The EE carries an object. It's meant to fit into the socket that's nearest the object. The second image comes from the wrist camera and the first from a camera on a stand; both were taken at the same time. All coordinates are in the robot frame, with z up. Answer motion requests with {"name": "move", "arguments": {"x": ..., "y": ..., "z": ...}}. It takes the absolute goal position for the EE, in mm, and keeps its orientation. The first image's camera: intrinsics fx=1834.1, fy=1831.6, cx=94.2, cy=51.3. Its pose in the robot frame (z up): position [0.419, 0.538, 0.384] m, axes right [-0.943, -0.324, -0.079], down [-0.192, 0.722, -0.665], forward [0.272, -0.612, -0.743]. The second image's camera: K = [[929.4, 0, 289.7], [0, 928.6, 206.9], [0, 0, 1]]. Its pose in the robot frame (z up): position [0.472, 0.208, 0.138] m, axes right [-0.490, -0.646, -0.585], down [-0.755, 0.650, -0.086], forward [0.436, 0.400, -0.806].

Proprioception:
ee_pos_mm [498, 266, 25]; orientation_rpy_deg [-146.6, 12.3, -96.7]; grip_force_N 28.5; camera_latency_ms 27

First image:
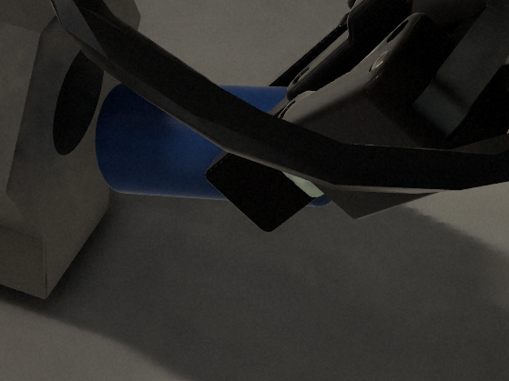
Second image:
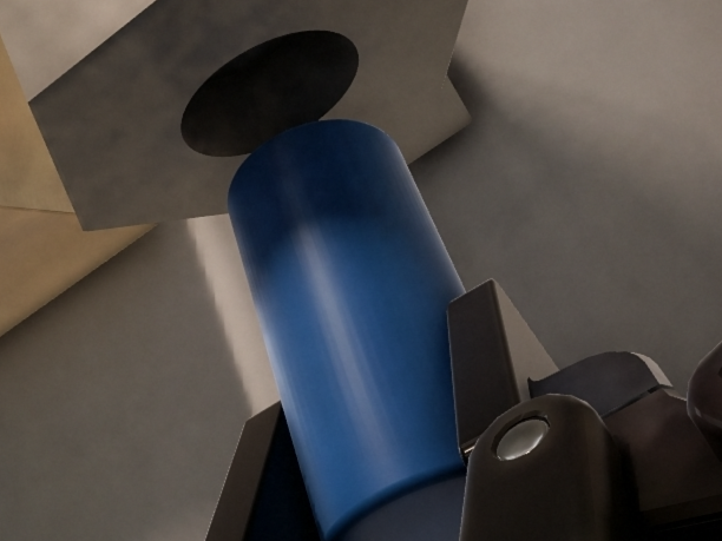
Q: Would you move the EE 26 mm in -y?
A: {"name": "move", "arguments": {"x": 498, "y": 240, "z": 25}}
